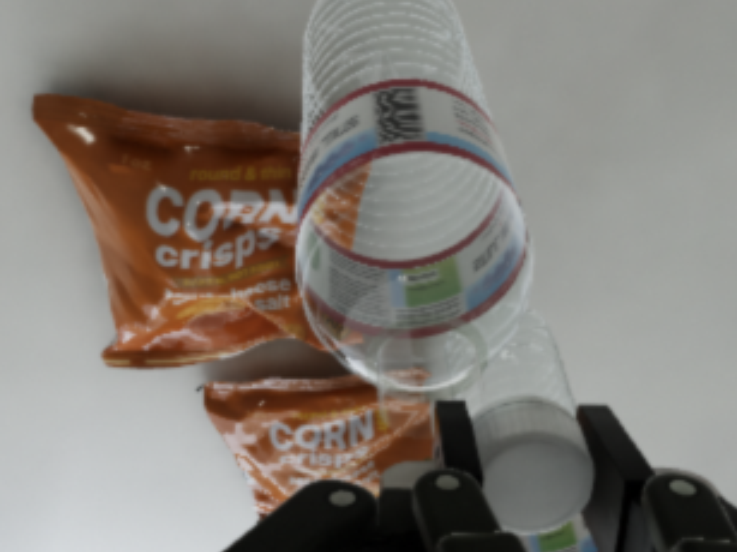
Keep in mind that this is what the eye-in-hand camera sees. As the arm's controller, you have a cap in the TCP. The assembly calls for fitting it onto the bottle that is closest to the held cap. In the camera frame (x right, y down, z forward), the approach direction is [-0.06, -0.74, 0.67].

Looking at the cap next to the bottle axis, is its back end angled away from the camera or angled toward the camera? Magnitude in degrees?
19° toward

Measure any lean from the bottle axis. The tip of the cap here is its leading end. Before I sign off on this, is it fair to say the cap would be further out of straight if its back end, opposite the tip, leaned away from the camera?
No

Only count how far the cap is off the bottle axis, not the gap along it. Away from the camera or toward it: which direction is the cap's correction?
Toward the camera.

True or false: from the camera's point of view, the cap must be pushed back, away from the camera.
False

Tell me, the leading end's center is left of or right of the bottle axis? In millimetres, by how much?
17.9 mm right

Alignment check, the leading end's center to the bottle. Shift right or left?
left
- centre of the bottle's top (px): (427, 363)
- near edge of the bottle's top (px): (416, 319)
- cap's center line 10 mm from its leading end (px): (527, 474)
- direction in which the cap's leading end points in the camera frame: [0.02, -0.50, 0.87]

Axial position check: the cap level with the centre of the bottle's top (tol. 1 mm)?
no
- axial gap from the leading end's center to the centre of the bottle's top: 21.6 mm
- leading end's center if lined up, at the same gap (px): (436, 434)
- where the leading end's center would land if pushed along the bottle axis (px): (504, 379)
